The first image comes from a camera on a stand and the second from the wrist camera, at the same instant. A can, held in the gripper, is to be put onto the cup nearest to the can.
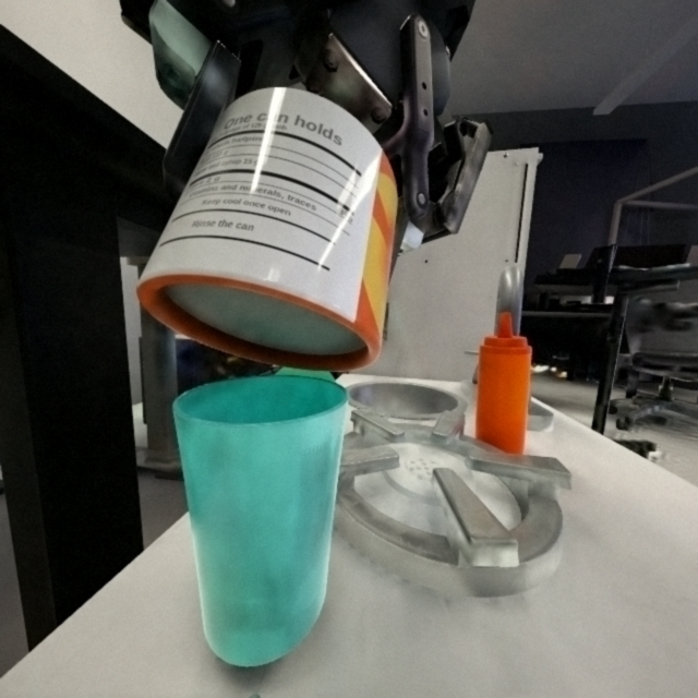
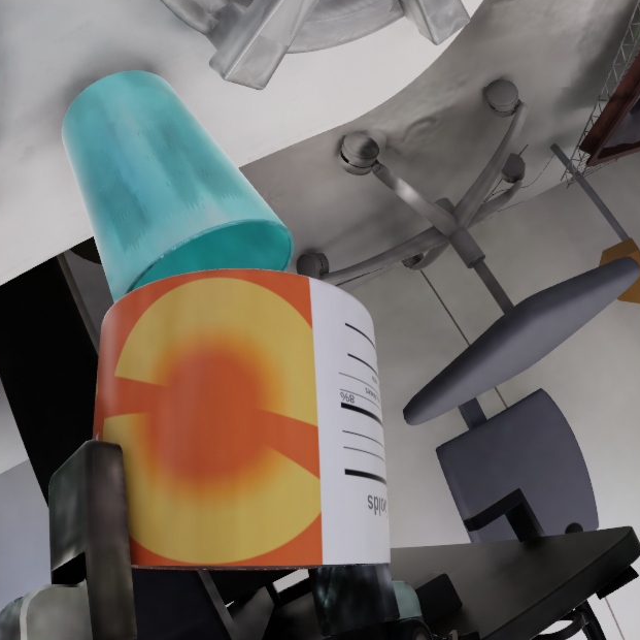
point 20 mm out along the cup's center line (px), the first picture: (269, 326)
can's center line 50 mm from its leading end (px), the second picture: (238, 546)
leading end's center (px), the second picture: (237, 333)
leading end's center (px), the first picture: (270, 343)
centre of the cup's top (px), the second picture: (209, 286)
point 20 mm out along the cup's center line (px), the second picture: (245, 352)
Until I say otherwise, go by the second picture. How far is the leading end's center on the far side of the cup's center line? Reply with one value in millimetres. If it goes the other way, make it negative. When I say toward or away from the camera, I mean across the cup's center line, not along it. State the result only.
-0.6
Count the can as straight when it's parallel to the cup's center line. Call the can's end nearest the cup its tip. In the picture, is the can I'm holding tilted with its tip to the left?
No
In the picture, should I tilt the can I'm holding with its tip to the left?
Yes
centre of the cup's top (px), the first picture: (269, 391)
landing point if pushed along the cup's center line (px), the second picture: (211, 285)
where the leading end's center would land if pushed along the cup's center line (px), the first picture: (270, 392)
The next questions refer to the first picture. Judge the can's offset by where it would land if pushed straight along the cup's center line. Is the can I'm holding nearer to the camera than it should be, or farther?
It's nearer than it should be.
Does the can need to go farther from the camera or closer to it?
Farther from the camera, by 0.6 mm.
